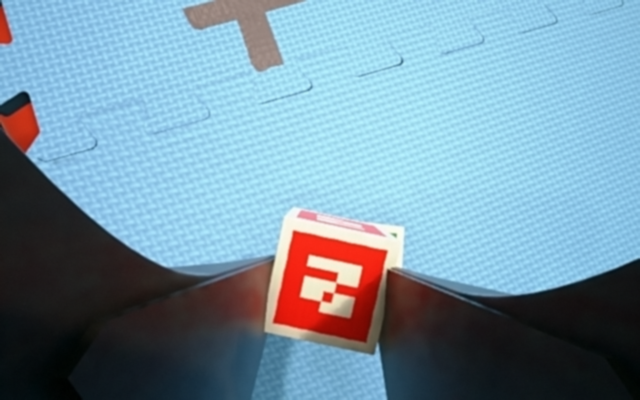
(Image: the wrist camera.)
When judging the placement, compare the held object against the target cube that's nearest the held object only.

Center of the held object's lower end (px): (327, 260)
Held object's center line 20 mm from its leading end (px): (328, 274)
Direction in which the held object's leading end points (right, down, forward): [0.00, -0.06, 1.00]
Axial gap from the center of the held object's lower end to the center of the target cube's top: 20.0 mm
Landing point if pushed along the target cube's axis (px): (319, 260)

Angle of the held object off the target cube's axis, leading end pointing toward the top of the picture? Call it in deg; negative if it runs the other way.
13

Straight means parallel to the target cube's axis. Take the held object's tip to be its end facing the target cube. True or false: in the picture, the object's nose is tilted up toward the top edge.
True

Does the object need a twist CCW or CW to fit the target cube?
It needs a 6° twist CCW.

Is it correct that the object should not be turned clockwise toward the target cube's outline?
Yes

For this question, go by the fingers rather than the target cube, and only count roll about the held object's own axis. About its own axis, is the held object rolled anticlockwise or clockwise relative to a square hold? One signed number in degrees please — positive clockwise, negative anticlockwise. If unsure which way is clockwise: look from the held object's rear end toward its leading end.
8

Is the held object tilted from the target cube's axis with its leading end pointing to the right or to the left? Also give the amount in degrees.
9 deg right

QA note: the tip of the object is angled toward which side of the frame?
Right

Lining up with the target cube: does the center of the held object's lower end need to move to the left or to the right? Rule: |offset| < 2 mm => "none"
Right
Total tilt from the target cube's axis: 16 deg
